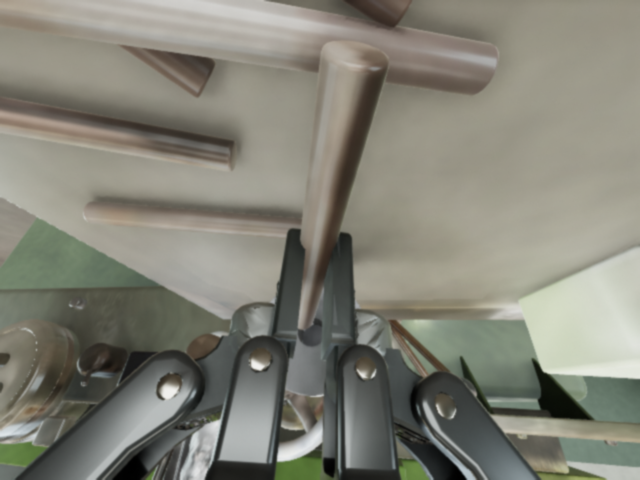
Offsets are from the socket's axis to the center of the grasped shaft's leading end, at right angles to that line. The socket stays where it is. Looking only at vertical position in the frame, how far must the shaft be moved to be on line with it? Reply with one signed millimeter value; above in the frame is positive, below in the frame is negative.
-4.3 mm

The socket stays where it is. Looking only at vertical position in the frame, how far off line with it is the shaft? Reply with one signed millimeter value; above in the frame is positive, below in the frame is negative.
+4.3 mm

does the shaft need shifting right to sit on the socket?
yes

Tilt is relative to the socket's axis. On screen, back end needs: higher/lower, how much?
Lower, 6°

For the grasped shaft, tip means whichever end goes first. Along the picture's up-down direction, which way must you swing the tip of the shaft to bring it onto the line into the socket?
Upward

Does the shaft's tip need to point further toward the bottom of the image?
No

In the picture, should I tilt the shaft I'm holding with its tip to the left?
No

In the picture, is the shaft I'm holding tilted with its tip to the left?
Yes
